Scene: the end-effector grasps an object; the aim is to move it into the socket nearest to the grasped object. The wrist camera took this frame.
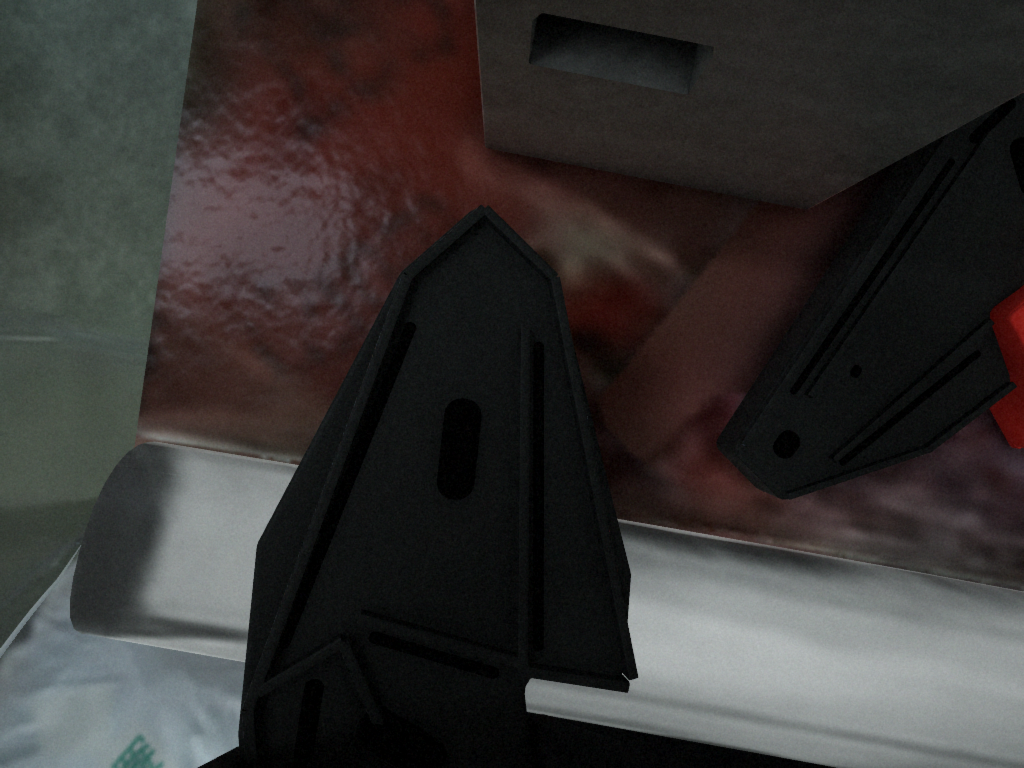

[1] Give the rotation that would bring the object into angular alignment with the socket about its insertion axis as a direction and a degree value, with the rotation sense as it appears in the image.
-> anticlockwise 10 deg
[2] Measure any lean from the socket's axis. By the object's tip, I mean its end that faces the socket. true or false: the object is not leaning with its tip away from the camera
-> false
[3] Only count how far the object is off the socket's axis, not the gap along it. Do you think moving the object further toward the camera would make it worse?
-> Yes
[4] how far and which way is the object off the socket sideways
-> 13.6 mm left
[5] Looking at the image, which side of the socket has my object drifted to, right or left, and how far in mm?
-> Left, 13.6 mm
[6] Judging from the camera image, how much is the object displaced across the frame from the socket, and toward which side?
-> 13.6 mm toward the left
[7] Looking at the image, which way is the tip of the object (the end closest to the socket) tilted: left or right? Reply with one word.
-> left
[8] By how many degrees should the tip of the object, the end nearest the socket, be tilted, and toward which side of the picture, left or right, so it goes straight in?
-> 6° to the right
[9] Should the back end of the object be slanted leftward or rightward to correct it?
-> It should be slanted leftward.
